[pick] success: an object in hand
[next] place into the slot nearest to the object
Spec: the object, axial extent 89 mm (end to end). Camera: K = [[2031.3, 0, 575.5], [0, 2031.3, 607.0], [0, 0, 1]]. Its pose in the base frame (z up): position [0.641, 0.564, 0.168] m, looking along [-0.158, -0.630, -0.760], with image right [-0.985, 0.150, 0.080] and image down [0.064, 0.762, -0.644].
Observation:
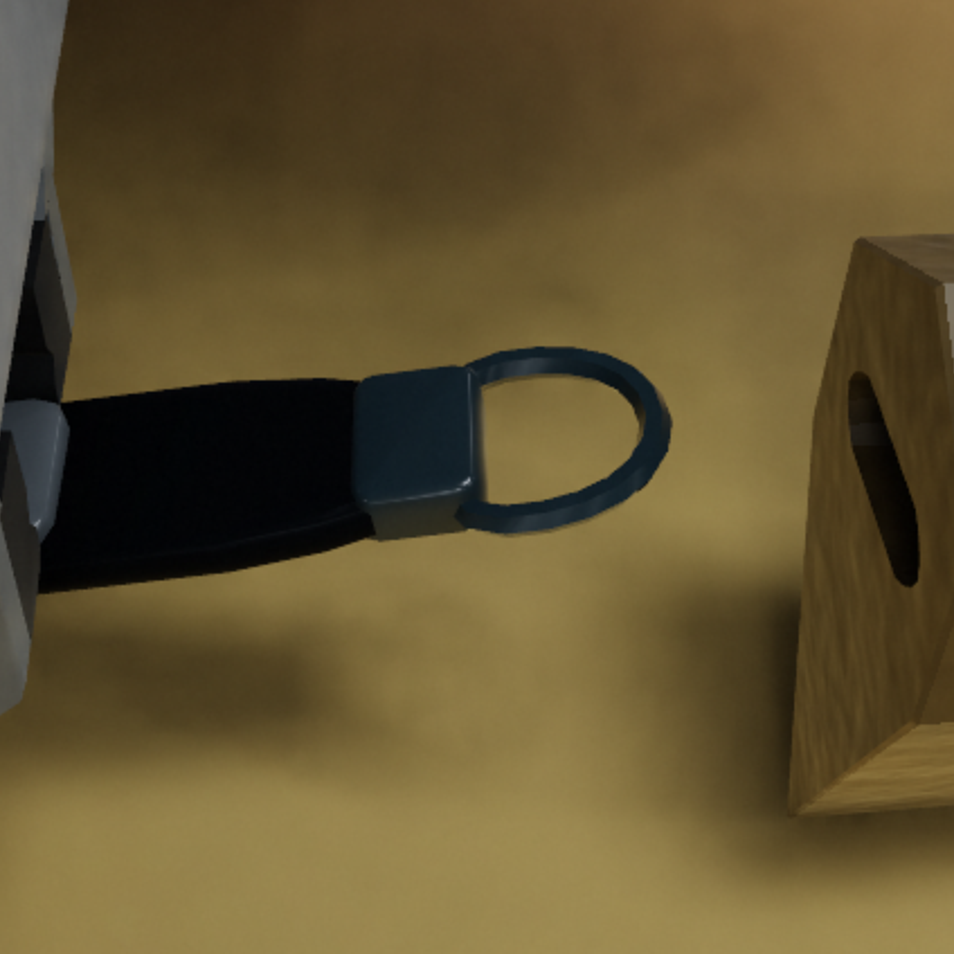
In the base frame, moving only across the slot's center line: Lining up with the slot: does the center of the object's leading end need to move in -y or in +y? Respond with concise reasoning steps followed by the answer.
Move down in the image ≈ 5.5 mm, along [0.00, 0.72, -0.69]
Move away from the camera ≈ -4.4 mm, along [0.00, -0.69, -0.72]
y: 5.5 × 0.72 + -4.4 × -0.69 = 7.0 mm
Answer: +y
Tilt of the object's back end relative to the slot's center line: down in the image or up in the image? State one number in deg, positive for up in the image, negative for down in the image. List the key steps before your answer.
Leading end at [672, 421]
50 mm back along its center line: [86, 491]
If it were straight, that would be at [56, 452]
The difference has a component of 40.0 px down in the image
At about 12.22 px/mm, that's 40.0 / 12.22 = 3.3 mm
Its back end leans asin(3.3 / 50) = 4° that way, so its leading end points up in the image
Answer: -4
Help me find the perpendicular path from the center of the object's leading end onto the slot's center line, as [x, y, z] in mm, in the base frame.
[0.0, 7.0, -0.6]
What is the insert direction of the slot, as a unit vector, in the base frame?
[-1.00, 0.00, 0.00]
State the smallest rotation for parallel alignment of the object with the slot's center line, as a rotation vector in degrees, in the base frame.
[0, -12, 6]
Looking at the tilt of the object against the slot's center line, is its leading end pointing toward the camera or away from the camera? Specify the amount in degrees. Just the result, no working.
toward, 13 degrees
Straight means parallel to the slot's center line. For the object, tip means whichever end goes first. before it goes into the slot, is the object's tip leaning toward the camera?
yes
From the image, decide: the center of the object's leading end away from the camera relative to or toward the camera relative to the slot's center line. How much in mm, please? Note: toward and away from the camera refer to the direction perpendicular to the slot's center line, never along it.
away, 4.4 mm
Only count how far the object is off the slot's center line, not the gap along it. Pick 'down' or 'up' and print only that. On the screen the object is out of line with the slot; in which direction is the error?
up
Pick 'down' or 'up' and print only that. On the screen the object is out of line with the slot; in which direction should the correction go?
down
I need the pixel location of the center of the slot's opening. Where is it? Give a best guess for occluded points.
[882, 476]
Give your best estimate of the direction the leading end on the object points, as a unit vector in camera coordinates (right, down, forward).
[0.99, -0.11, -0.07]
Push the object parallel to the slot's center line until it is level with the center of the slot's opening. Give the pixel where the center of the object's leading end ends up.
[863, 411]
